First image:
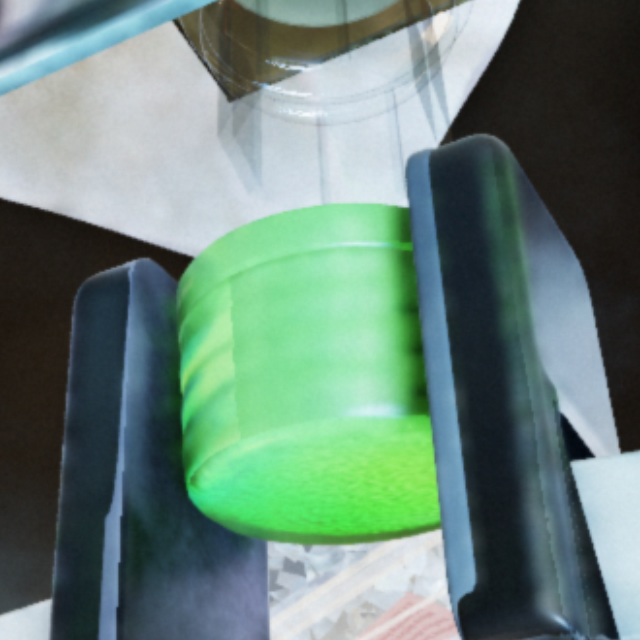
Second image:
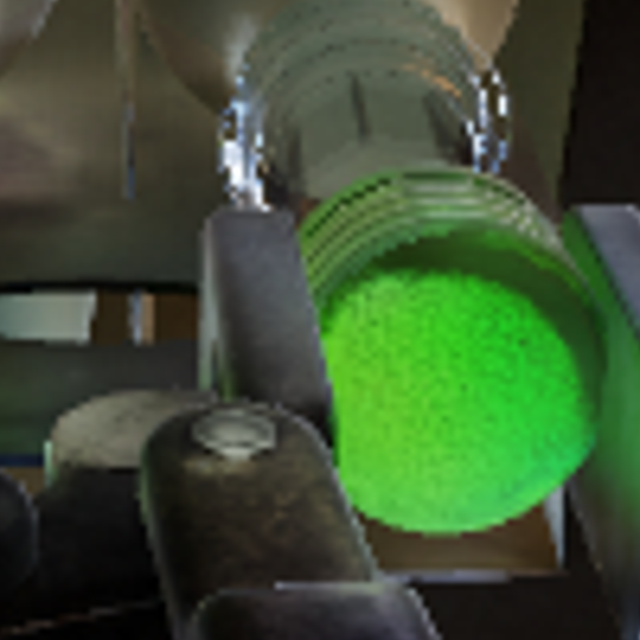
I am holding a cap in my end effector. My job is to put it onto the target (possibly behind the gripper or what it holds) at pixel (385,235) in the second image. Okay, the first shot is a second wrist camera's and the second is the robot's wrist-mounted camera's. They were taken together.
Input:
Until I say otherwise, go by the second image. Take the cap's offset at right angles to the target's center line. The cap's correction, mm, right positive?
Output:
-1.7 mm

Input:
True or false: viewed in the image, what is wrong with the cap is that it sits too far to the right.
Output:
True

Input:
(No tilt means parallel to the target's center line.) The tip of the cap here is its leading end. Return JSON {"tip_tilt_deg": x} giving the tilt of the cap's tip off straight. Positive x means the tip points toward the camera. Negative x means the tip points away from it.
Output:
{"tip_tilt_deg": -8}

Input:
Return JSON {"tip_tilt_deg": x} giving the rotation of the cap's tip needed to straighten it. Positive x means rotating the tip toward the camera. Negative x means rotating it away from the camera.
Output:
{"tip_tilt_deg": 8}

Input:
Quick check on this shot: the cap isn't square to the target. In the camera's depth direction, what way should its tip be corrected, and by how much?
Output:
Toward the camera, 8°

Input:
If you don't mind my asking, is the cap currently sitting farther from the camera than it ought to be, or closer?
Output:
closer

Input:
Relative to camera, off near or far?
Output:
Near

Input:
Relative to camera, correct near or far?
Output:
Far

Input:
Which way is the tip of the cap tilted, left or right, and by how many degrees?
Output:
Left, 4 degrees

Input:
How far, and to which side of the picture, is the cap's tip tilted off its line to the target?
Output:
4° to the left

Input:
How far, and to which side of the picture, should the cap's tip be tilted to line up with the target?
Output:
4° to the right
